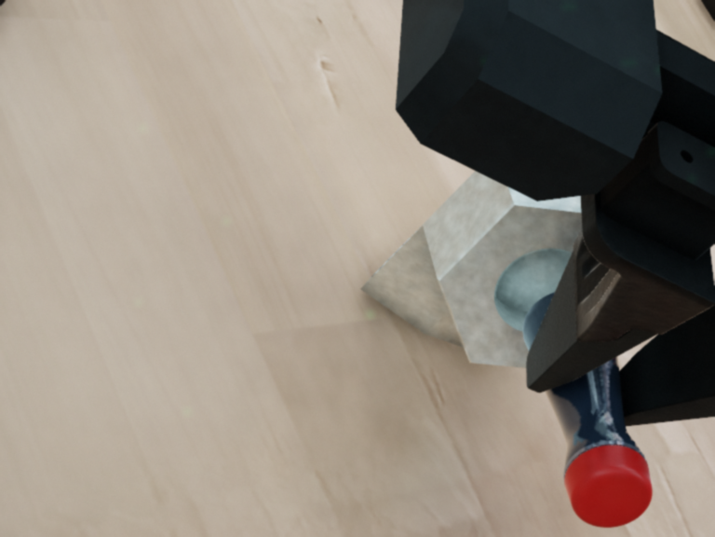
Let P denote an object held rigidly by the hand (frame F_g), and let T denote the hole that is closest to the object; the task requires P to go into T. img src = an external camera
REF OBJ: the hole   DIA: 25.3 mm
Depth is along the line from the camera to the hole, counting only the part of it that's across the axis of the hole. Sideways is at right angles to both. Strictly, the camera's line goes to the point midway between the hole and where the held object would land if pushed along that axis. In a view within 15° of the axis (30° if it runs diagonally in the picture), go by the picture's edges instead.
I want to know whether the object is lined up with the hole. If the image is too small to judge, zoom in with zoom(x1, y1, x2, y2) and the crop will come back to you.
zoom(325, 147, 715, 537)
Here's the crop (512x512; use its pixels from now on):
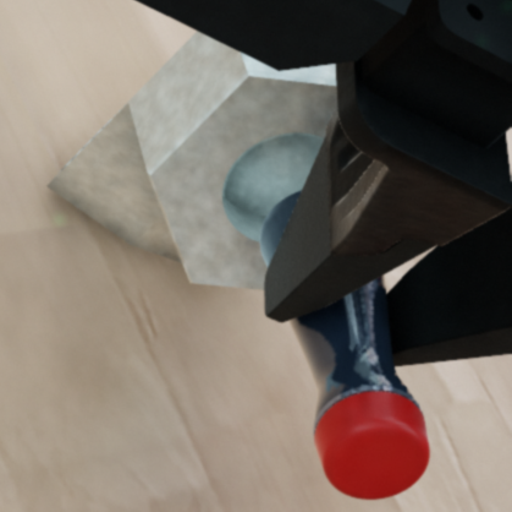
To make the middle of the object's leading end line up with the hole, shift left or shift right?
left
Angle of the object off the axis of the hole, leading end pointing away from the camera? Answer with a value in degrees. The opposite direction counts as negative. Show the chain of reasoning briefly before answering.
If it were straight, the object would be seen about 37° from end-on
It's seen about 39° from end-on
Its back end leans 39 - 37 = 2° away from the camera, so its leading end points towards the camera
Answer: -2
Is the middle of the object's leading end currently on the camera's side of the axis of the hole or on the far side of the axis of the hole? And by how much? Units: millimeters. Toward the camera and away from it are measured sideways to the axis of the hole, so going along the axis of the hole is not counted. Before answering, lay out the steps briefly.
Leading end at (317, 232), hole at (288, 189)
Gap along the axis ≈ 5.8 mm
Pushed straight in, it lands at (311, 215)
Its miss has a component of 31.6 px away from the camera
Scale that way ≈ 4.28 px/mm
Offset = 31.6 / 4.28 = 7.4 mm
Answer: 7.4 mm to the far side
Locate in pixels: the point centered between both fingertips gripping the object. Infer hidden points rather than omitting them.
(319, 332)
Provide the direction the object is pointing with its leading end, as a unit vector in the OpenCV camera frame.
[-0.05, -0.58, 0.81]
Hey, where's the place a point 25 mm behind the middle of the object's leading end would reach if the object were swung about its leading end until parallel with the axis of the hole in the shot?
(347, 310)
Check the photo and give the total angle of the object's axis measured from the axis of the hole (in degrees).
4
